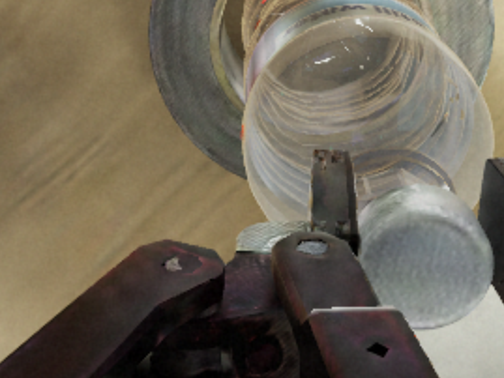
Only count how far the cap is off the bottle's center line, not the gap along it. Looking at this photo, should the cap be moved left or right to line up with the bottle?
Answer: It should be moved left.
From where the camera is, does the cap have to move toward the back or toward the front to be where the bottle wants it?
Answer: back
